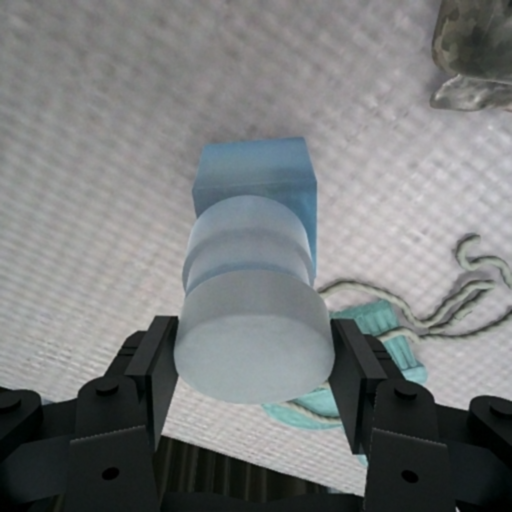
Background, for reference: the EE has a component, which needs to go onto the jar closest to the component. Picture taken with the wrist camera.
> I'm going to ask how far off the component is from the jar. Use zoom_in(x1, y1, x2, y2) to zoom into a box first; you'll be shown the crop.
zoom_in(130, 170, 370, 410)
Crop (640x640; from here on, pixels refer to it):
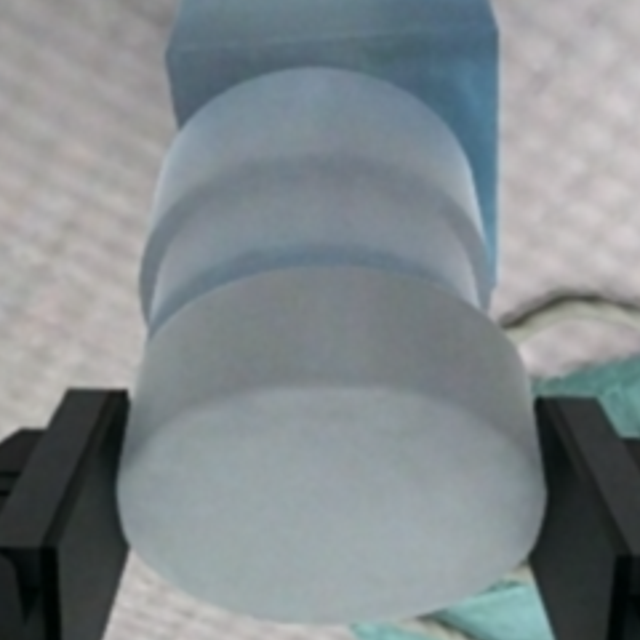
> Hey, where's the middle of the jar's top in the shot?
(315,378)
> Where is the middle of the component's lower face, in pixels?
(332,400)
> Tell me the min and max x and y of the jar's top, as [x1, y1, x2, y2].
[144, 241, 486, 492]
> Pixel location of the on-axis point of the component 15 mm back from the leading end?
(330,500)
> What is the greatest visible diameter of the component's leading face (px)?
393 px
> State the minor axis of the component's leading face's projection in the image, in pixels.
247 px
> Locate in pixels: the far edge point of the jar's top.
(317,495)
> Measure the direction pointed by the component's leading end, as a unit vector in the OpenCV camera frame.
[0.01, -0.68, 0.73]
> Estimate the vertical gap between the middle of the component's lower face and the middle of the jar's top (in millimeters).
3.3 mm
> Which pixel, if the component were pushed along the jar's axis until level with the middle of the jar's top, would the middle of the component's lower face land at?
(332,383)
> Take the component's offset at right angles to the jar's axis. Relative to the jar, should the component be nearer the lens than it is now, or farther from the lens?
Nearer
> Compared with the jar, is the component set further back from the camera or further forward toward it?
Further back
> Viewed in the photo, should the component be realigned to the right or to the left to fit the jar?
Left
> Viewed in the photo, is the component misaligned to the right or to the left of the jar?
Right
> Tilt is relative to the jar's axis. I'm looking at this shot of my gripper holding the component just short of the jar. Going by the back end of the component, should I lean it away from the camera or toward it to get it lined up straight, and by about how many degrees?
Toward the camera, 7°
